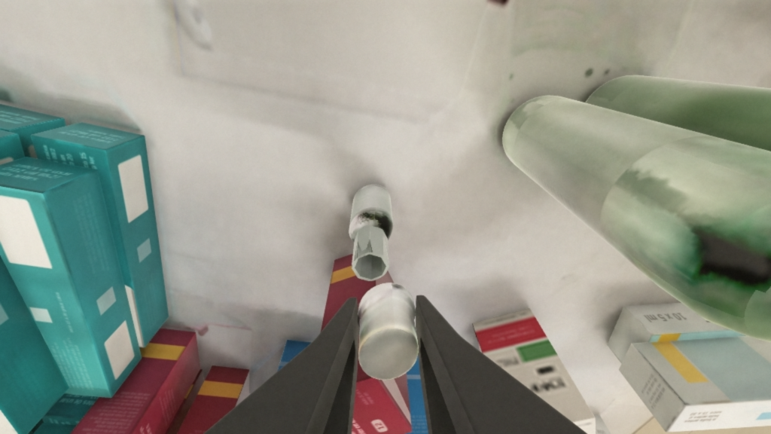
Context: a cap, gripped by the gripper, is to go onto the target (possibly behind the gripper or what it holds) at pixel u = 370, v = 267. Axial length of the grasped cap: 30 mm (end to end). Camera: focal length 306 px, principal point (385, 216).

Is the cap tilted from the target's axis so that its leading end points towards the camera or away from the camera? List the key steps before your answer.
If it were straight, the cap would be seen about 45° from end-on
It's seen about 28° from end-on
Its back end leans 45 - 28 = 17° towards the camera, so its leading end points away from the camera
Answer: away
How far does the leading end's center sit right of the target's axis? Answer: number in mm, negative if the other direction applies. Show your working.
Leading end at (385, 307), target at (370, 267)
Gap along the axis ≈ 25.3 mm
Pushed straight on, it lands at (384, 266)
Its miss has a component of 14.0 px right
Scale that way ≈ 2.16 px/mm
Offset = 14.0 / 2.16 = 6.5 mm
Answer: 6.5
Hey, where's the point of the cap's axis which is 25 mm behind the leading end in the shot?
(388, 345)
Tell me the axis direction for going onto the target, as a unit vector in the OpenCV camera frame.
[-0.03, -0.48, 0.88]
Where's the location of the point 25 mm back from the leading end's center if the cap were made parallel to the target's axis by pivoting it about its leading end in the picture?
(388, 364)
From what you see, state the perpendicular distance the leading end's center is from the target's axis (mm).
6.5 mm
